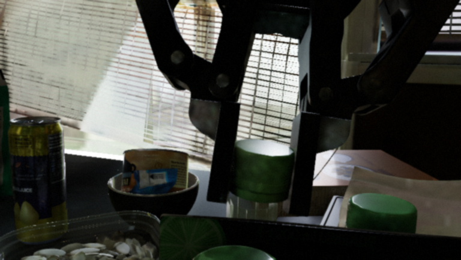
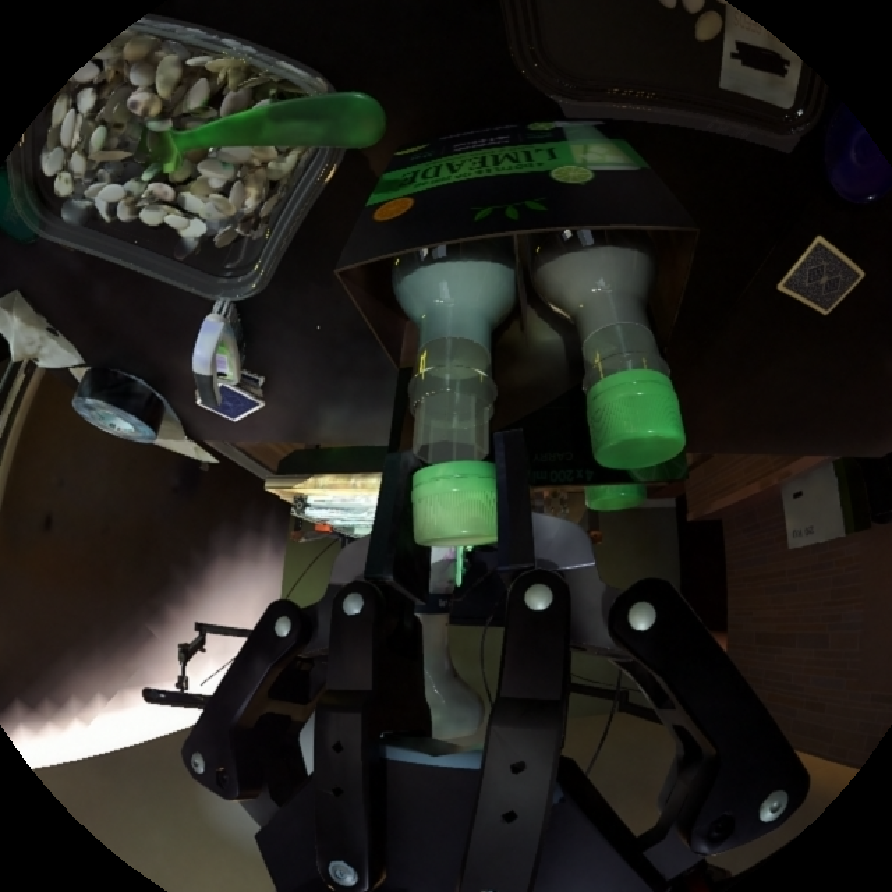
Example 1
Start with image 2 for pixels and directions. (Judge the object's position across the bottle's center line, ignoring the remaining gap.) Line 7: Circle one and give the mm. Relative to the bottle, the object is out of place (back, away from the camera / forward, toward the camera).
Back, away from the camera, 1.6 mm
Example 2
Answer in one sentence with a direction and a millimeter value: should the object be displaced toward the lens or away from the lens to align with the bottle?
It should be displaced 1.6 mm toward the lens.
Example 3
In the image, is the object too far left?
No
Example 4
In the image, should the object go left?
Yes
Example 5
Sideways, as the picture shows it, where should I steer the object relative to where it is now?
Further left
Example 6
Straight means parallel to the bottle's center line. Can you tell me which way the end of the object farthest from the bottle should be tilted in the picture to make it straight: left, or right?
Left
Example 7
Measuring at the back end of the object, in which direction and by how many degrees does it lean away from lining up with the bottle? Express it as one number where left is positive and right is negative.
-6°
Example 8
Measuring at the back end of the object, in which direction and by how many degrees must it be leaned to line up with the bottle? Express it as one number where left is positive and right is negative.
+6°
